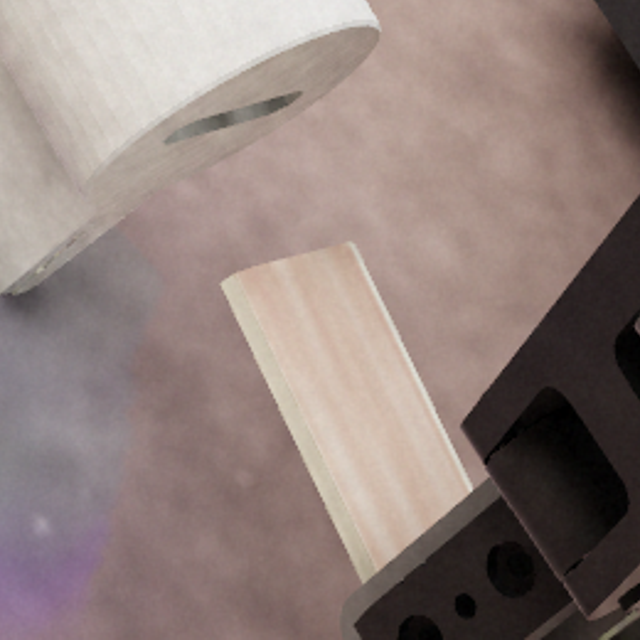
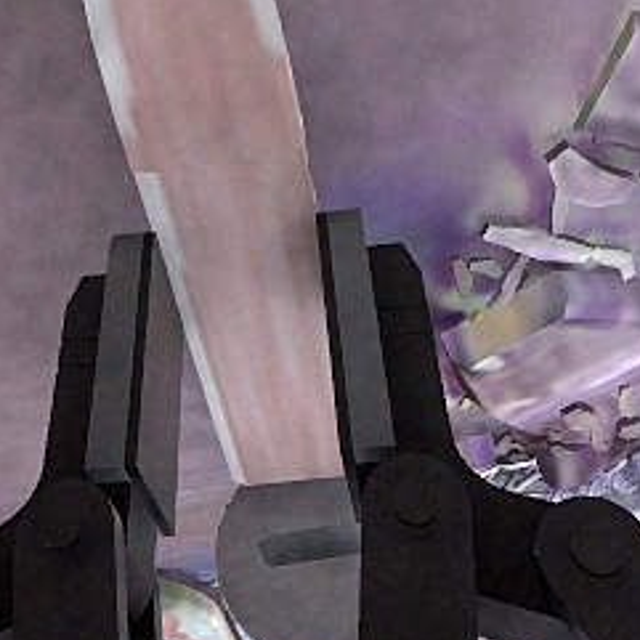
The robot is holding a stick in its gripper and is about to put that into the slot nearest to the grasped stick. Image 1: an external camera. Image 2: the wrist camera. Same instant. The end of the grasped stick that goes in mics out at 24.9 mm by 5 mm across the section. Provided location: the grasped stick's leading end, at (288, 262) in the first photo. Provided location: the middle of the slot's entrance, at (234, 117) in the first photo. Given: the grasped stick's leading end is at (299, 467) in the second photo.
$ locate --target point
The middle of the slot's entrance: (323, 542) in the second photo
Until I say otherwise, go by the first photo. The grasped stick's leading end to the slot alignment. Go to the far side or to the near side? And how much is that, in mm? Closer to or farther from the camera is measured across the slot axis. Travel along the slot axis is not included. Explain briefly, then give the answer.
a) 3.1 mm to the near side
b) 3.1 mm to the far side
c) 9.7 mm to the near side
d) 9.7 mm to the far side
The first photo: leading end at (288, 262), slot at (234, 117)
The second photo: leading end at (299, 467), slot at (323, 542)
Let g be the gap along the axis, d the offset away from the first photo's camera, and s the offset to the right in the first photo
s ≈ -3.3 mm
In the first photo it looks 19.0 mm out along the axis: 0.98 g + 0.2 d = 19.0
In the second photo it looks 0.7 mm across the axis (right is positive): -0.61 d - 0.79 s = 0.7
Solving: g = 18.7 mm, d = 3.1 mm
Answer: a

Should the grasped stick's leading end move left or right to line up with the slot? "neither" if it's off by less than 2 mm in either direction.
Right

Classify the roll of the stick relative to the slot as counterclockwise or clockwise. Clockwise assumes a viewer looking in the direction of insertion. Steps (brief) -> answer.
Across its leading end, its midline runs from (275, 271) to (302, 253)
Matched to the slot, that would run from (275, 270) to (301, 254)
So it's rolled about 2° clockwise
Answer: Clockwise

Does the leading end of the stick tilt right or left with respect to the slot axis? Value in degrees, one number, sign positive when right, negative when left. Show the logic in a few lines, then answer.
Leading end at (288, 262)
30 mm back along its center line: (392, 479)
If it were straight, that would be at (409, 470)
The difference has a component of 19.3 px left
At about 8.11 px/mm, that's 19.3 / 8.11 = 2.4 mm
Its rear end leans asin(2.4 / 30) = 5° that way, so its leading end points right
Answer: 5

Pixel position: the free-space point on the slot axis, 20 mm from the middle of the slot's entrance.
(314, 254)

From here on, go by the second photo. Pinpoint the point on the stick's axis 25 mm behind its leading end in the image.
(276, 378)

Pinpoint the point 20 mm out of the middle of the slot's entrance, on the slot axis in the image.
(302, 487)

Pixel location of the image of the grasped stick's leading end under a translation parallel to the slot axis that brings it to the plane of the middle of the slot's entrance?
(319, 520)

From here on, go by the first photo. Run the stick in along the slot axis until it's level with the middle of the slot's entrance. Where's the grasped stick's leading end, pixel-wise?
(214, 134)
